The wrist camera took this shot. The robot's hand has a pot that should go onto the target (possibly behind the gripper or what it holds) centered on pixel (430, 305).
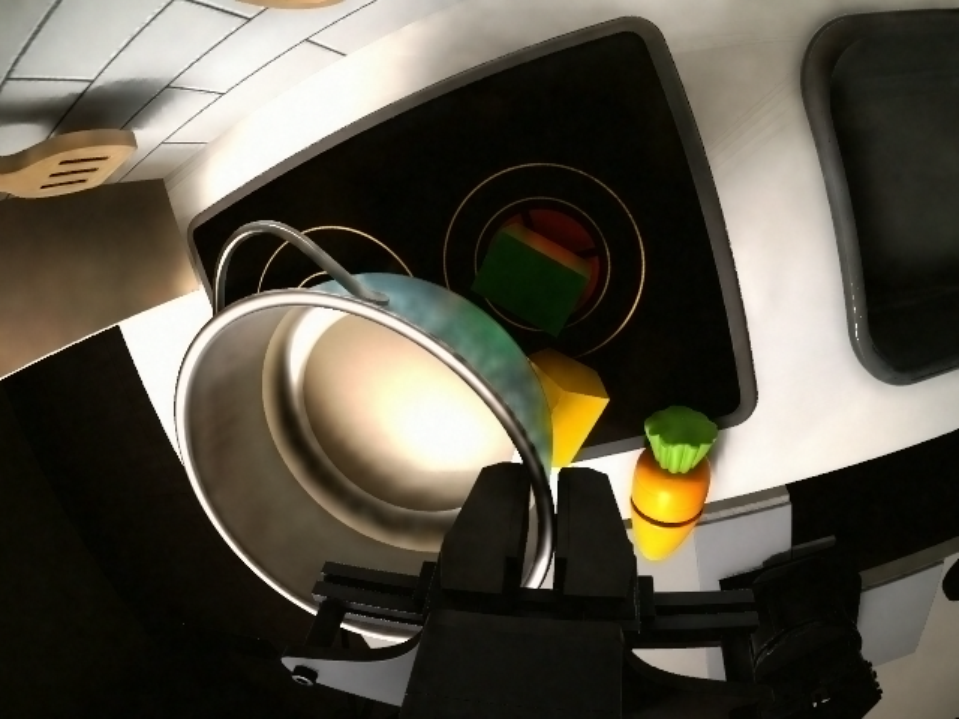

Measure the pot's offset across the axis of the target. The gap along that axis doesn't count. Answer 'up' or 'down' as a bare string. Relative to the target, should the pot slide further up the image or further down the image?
up
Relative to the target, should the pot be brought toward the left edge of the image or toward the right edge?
It should be brought toward the left edge.
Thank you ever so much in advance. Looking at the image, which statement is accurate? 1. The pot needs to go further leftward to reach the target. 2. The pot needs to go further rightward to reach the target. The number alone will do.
1
